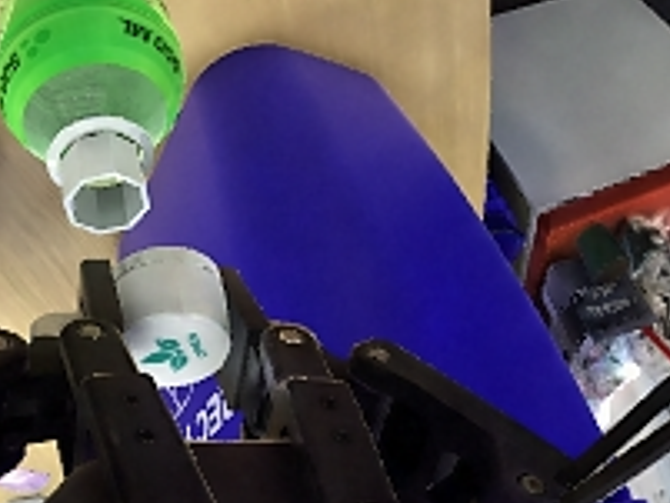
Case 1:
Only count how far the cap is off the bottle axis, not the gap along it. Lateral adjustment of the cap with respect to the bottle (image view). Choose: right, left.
Left
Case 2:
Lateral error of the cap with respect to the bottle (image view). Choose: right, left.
Right
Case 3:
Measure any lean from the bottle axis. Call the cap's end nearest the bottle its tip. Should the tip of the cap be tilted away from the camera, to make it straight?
No
